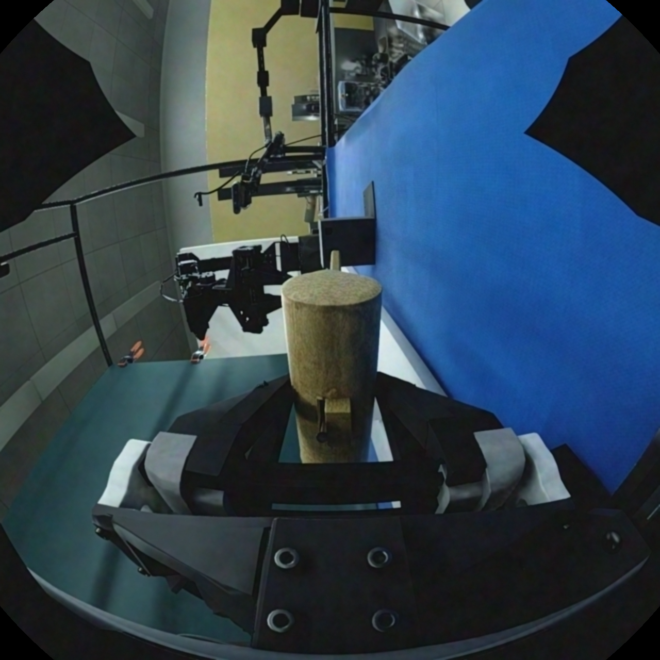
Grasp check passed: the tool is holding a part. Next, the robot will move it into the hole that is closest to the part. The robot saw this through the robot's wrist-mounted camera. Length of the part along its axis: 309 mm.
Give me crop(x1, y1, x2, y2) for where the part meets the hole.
crop(270, 210, 370, 310)
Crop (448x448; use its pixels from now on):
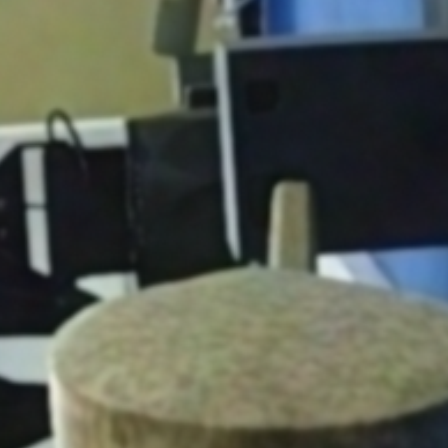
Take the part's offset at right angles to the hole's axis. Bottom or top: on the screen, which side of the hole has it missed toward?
top
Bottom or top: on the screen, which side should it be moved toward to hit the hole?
bottom
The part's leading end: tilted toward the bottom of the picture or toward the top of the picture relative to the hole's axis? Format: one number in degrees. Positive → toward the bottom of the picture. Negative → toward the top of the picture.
-0.5
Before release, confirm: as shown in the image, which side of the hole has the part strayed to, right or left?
Right
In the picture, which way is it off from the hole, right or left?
right
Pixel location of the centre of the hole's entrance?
(268,201)
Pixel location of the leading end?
(296,207)
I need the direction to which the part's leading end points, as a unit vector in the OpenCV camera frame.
[0.02, -0.48, 0.88]
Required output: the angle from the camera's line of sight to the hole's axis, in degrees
15.1 degrees
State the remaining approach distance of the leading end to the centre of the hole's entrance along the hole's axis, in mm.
Hard to tell from this far: probably 23 to 68 mm. A closer look would settle it.
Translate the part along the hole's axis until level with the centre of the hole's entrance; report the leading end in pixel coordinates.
(283,186)
